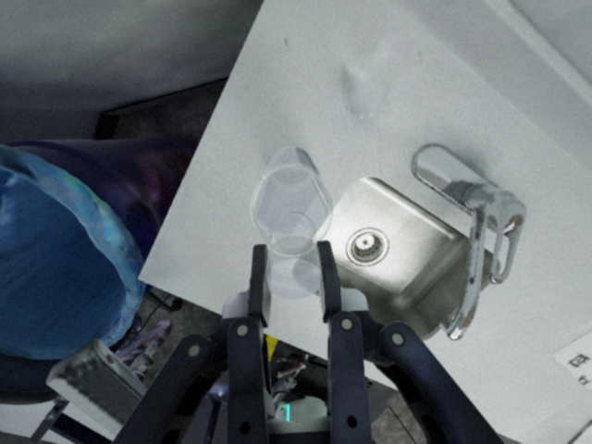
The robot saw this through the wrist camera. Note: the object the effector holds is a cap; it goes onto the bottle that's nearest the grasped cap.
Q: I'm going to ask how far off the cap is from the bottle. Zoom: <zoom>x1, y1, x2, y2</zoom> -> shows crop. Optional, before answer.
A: <zoom>240, 180, 370, 310</zoom>
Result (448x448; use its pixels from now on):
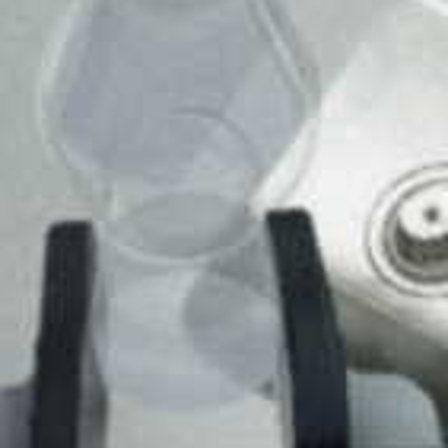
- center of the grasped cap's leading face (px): (184, 265)
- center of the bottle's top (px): (180, 186)
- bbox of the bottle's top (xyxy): [96, 106, 264, 259]
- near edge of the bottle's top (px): (178, 105)
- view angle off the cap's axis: 41.3 degrees
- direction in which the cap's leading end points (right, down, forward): [-0.03, -0.54, 0.84]
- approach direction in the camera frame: [-0.02, -0.38, 0.93]
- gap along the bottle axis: 29.8 mm
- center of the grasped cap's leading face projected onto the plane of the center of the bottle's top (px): (183, 187)
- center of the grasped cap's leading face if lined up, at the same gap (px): (181, 264)

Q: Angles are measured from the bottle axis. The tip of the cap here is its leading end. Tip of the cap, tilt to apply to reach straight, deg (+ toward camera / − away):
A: -10.8°

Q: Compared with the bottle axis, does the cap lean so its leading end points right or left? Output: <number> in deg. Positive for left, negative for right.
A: 0.6
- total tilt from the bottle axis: 10.8 degrees
